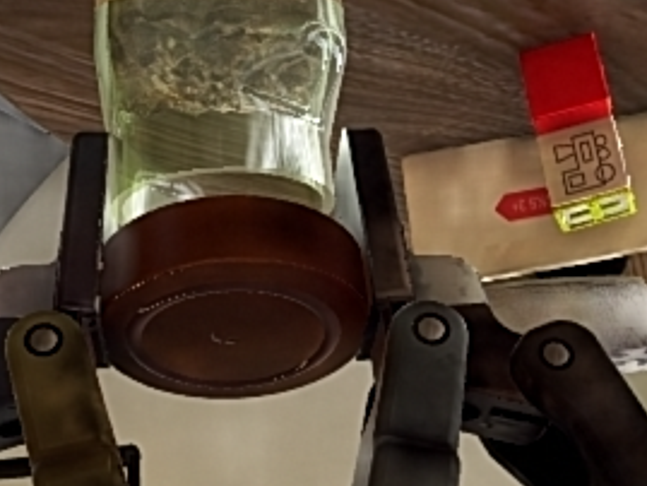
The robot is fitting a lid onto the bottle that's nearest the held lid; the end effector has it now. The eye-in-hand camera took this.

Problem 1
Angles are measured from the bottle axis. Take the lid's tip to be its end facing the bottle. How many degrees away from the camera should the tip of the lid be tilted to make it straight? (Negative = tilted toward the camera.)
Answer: -17.6°
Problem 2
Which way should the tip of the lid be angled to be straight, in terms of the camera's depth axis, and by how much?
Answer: Toward the camera, 17.6°
